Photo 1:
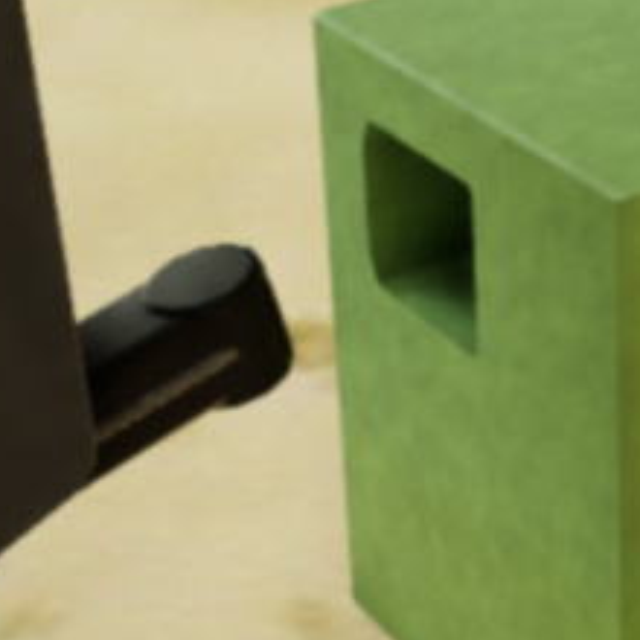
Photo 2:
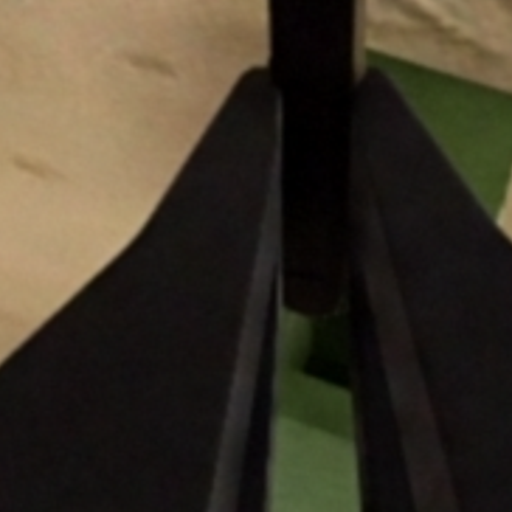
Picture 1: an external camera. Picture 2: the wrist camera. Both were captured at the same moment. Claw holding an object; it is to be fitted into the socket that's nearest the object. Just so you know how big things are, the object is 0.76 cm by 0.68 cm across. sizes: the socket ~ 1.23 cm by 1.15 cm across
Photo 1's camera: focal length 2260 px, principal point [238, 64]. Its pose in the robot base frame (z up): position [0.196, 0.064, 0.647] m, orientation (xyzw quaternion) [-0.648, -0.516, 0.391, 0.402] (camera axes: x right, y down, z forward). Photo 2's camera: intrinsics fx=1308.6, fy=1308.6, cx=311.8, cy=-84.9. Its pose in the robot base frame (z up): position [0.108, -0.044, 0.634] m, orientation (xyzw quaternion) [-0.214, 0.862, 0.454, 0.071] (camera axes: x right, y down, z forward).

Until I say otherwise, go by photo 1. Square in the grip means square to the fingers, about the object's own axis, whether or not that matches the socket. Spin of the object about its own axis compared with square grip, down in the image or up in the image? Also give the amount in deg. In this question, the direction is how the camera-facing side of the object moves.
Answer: Down, 15 degrees
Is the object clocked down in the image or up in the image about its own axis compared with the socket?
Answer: Up
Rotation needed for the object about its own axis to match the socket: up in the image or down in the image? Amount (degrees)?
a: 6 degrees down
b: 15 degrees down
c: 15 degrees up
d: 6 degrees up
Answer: a
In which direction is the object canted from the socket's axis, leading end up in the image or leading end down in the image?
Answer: Up
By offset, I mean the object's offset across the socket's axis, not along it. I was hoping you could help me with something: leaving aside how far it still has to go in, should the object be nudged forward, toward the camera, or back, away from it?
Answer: back
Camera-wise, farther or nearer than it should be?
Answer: Nearer
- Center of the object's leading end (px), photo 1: [265, 292]
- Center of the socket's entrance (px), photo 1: [418, 235]
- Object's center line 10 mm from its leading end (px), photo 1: [119, 381]
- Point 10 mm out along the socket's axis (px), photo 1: [273, 283]
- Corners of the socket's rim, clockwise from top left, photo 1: [360, 114], [471, 187], [478, 361], [370, 278]
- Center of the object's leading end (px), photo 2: [318, 290]
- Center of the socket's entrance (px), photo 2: [346, 331]
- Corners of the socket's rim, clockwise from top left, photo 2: [310, 262], [418, 301], [384, 404], [272, 362]
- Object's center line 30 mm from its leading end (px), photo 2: [318, 82]
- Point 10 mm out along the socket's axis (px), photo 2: [349, 295]
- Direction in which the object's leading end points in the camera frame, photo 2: [0.00, 0.76, 0.65]
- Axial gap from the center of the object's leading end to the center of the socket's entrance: 11.9 mm
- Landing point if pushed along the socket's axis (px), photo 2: [317, 333]
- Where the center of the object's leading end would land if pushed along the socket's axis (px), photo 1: [442, 234]
